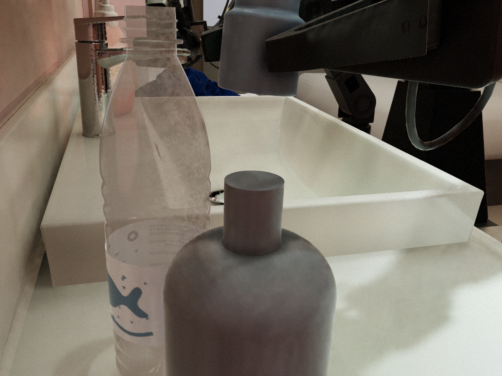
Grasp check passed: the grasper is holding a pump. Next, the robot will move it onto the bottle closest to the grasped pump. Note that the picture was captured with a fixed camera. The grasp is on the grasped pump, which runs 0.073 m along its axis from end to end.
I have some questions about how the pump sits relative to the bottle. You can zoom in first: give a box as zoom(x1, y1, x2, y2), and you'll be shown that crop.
zoom(120, 0, 430, 310)
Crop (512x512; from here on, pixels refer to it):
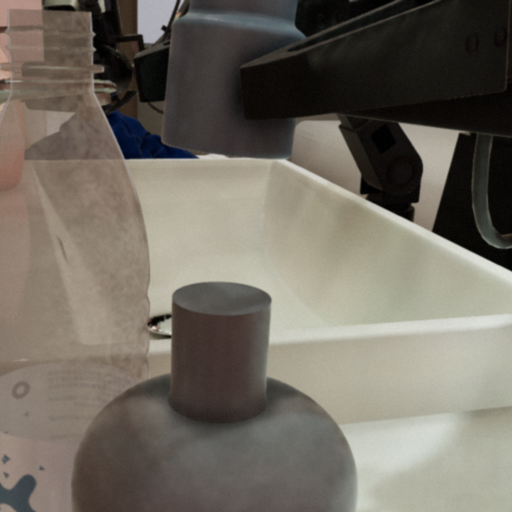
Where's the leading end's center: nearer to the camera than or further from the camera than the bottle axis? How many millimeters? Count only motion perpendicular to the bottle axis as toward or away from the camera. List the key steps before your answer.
Leading end at x=225, y=150, bottle at x=221, y=297
Gap along the axis ≈ 33.9 mm
Pushed straight on, it lands at x=220, y=291
Its miss has a component of 5.4 px further from the camera
Scale that way ≈ 1.39 px/mm
Offset = 5.4 / 1.39 = 3.9 mm
Answer: 3.9 mm further
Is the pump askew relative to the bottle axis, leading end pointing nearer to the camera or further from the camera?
nearer
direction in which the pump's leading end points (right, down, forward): [-0.12, 0.96, 0.27]
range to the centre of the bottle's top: 18.3 cm
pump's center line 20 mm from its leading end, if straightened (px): x=229, y=58
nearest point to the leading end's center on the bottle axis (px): x=227, y=153
